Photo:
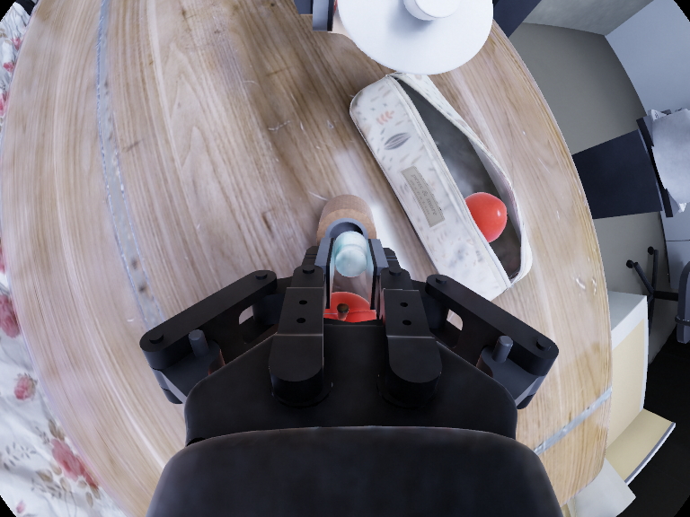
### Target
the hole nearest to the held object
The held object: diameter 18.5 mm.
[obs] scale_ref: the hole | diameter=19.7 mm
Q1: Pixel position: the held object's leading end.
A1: x=350, y=246
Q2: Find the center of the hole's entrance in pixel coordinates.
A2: x=346, y=238
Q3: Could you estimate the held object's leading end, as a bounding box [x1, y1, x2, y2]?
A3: [334, 231, 367, 261]
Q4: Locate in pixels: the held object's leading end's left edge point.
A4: x=334, y=246
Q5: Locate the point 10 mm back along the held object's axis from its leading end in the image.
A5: x=350, y=254
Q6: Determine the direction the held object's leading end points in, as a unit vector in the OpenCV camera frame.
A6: [0.01, -0.46, 0.89]
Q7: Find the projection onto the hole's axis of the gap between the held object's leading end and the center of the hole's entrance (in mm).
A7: 4.5
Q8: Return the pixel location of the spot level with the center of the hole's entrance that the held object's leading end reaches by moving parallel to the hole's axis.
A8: x=350, y=243
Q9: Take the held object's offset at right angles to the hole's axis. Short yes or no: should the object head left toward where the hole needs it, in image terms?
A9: Yes
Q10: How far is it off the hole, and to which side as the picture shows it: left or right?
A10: 2.4 mm to the right
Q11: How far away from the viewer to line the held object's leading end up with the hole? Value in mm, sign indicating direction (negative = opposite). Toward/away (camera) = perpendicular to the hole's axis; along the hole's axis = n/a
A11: -3.0
